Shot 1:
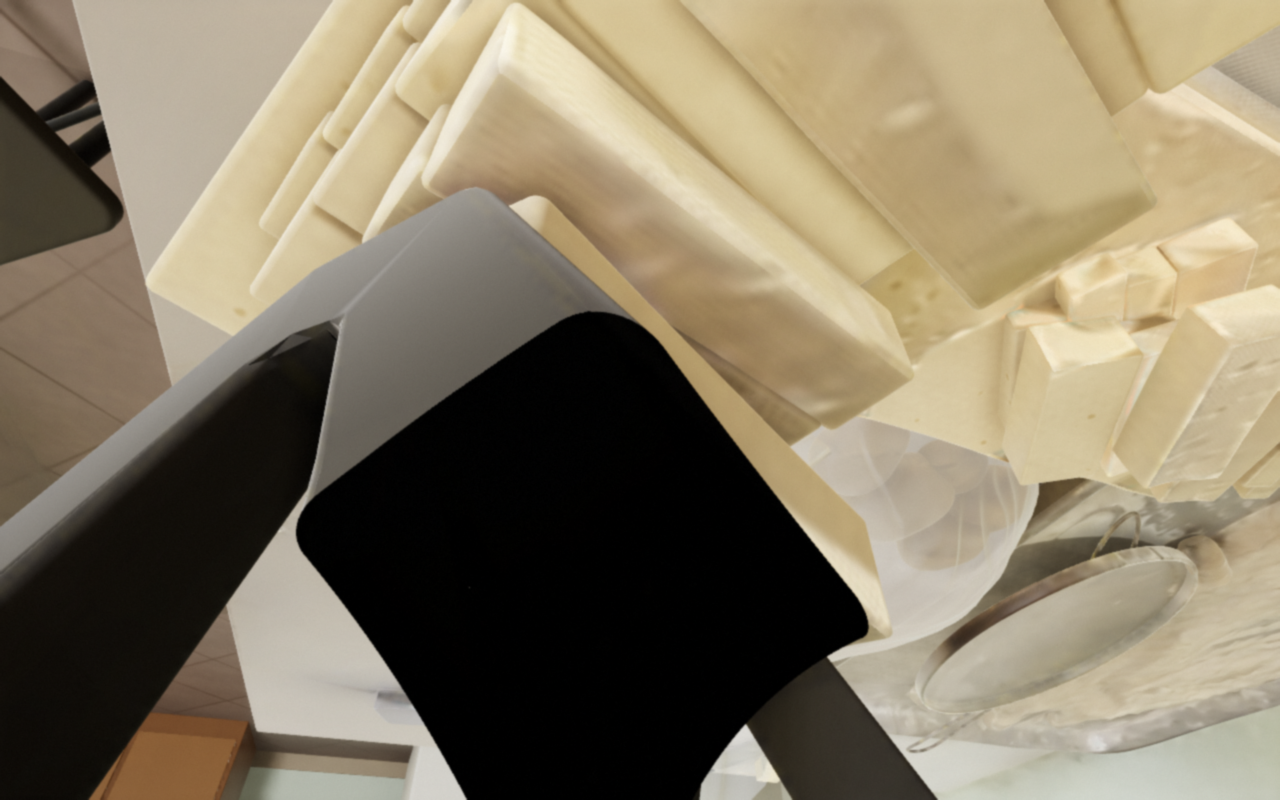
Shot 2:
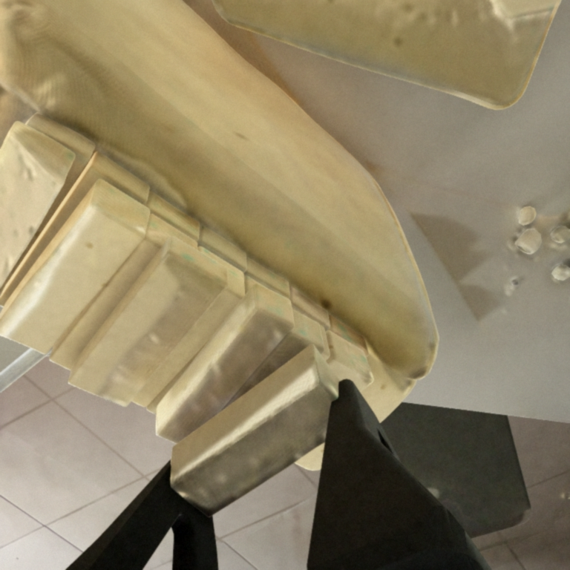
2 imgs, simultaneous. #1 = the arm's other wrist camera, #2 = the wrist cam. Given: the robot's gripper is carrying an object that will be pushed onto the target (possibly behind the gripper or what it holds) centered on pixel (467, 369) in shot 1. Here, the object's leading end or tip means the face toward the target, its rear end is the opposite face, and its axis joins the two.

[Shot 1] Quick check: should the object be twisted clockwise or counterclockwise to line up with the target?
counterclockwise

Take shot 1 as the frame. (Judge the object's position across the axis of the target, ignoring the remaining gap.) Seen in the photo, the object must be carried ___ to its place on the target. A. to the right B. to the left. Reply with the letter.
B

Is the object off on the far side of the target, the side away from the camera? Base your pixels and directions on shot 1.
No

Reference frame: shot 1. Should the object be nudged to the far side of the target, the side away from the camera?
Yes
